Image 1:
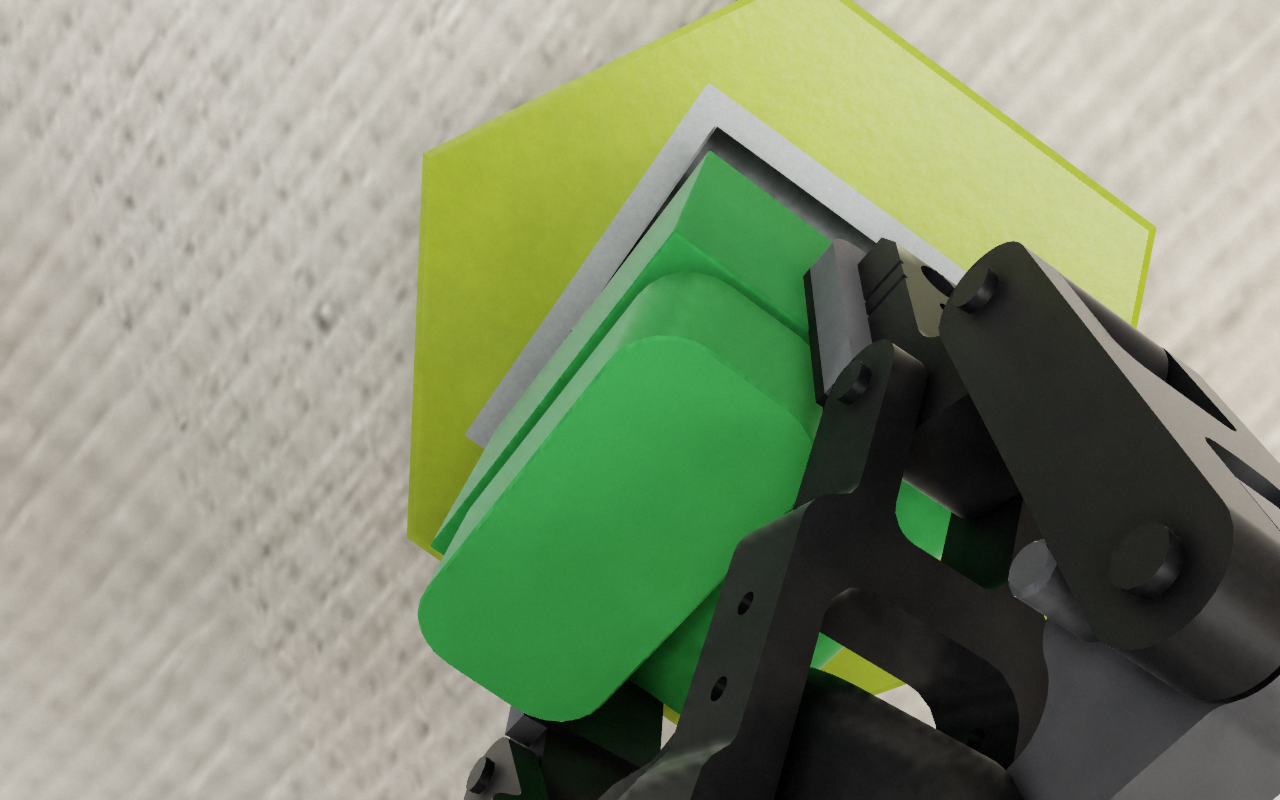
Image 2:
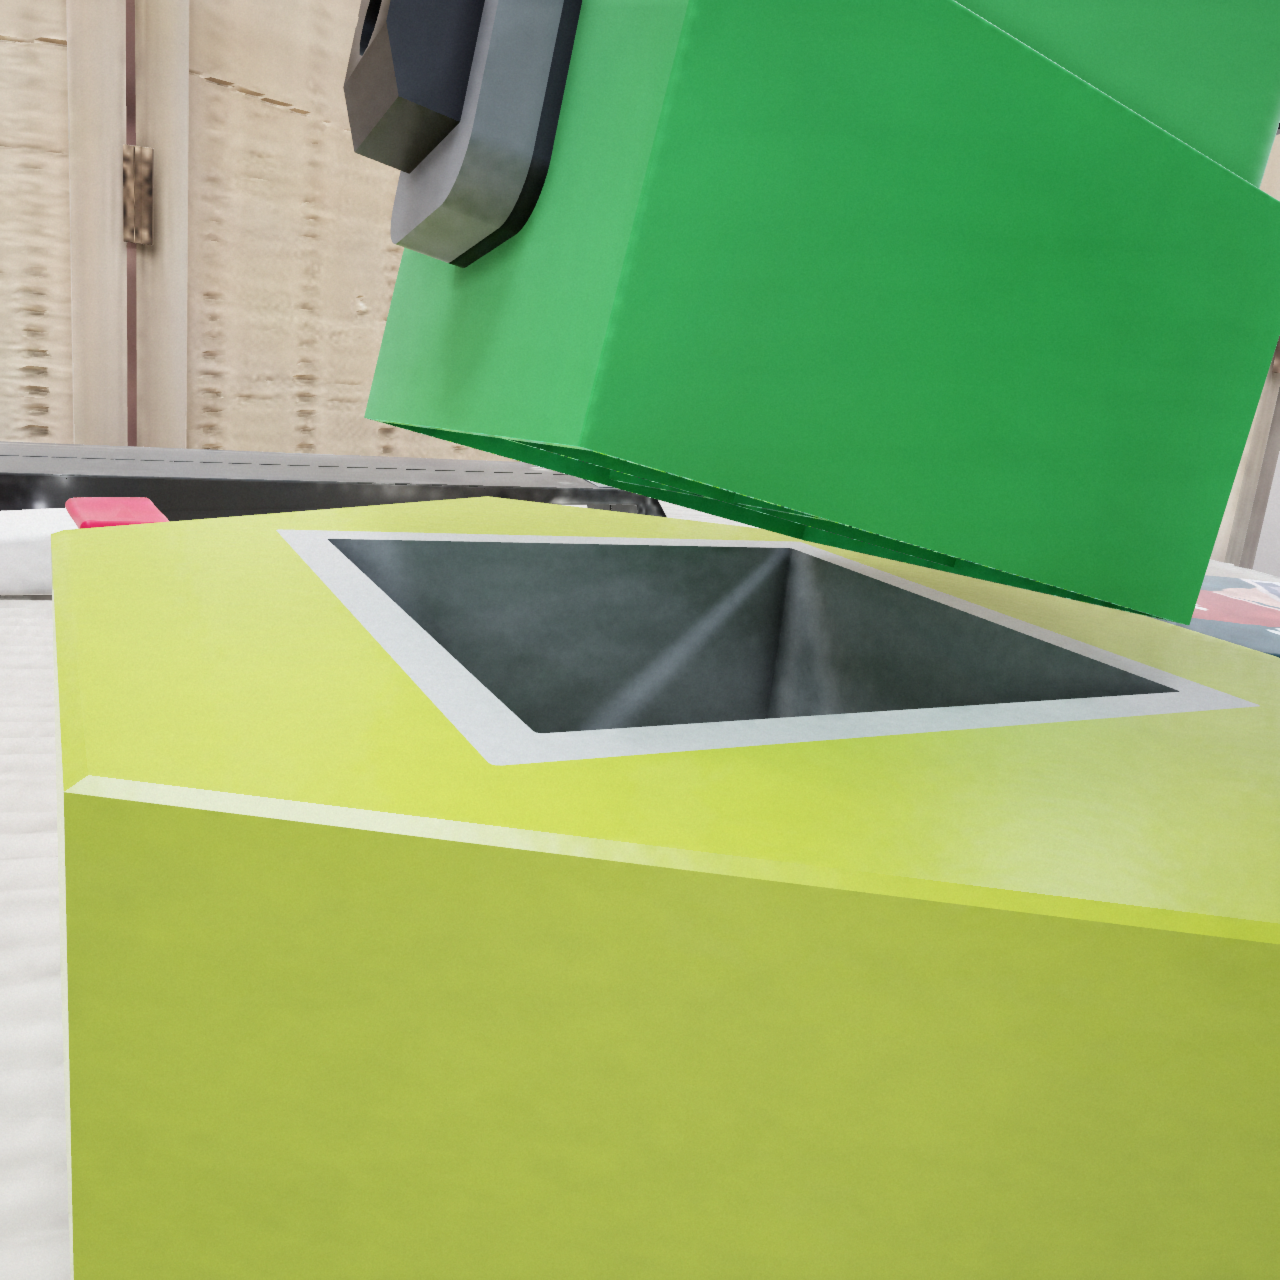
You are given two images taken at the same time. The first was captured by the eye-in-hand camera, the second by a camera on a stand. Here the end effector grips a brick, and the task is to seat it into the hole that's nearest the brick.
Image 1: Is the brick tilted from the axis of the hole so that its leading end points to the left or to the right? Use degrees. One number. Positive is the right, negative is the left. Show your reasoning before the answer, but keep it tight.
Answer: Leading end at (748, 410)
50 mm back along its center line: (713, 585)
If it were straight, that would be at (736, 515)
The difference has a component of 22.1 px to the left
At about 7.73 px/mm, that's 22.1 / 7.73 = 2.9 mm
Its back end leans asin(2.9 / 50) = 3° that way, so its leading end points to the right
Final answer: 3
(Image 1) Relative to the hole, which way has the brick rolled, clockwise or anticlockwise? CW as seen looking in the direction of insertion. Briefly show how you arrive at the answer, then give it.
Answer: Across its leading end, its midline runs from (594, 299) to (896, 517)
Matched to the hole, that would run from (591, 303) to (899, 513)
So it's rolled about 2° clockwise
Final answer: Clockwise
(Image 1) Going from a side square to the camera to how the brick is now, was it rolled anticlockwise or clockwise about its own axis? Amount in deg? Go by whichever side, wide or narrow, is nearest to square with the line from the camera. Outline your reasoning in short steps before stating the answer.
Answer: Across its leading end, its midline runs from (594, 299) to (896, 517)
Square to the camera, that would run from (564, 373) to (937, 449)
So it's rolled about 27° clockwise
Final answer: 27° clockwise
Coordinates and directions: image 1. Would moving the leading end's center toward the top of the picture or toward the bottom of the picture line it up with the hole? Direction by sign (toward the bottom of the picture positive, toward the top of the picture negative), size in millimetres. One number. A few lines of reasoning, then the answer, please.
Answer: Leading end at (748, 410), hole at (756, 393)
Gap along the axis ≈ 10.4 mm
Pushed straight in, it lands at (750, 394)
Its miss has a component of 1.1 px toward the bottom of the picture
Scale that way ≈ 5.59 px/mm
Offset = 1.1 / 5.59 = 0.2 mm
Final answer: -0.2
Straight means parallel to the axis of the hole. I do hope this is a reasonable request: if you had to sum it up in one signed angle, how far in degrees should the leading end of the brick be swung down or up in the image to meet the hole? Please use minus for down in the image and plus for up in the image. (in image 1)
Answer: -12°
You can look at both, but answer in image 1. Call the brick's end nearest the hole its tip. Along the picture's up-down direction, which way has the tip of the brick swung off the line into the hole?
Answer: Upward
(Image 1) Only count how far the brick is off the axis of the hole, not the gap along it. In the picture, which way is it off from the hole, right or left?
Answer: left
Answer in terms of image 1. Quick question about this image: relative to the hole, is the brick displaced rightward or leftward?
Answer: It's displaced leftward.
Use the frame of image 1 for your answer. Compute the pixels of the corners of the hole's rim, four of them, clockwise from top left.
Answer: (715, 124), (1030, 355), (794, 637), (500, 429)
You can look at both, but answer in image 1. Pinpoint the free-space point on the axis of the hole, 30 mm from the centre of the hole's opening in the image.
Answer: (751, 444)
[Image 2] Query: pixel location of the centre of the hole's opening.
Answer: (709, 607)
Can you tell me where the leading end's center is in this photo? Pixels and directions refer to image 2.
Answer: (732, 510)
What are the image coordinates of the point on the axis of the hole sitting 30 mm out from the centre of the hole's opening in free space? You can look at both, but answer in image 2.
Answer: (747, 310)
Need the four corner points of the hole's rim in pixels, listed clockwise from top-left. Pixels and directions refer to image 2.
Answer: (325, 538), (790, 547), (1183, 692), (535, 733)
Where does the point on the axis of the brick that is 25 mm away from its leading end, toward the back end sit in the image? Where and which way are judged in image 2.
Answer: (797, 266)
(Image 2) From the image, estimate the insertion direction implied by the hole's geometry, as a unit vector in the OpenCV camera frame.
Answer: [-0.11, 0.96, 0.25]
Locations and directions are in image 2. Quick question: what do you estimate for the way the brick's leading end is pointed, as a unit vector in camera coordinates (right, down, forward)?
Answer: [-0.25, 0.96, 0.09]
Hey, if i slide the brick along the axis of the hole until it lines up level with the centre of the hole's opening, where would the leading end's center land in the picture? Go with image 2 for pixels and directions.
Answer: (719, 609)
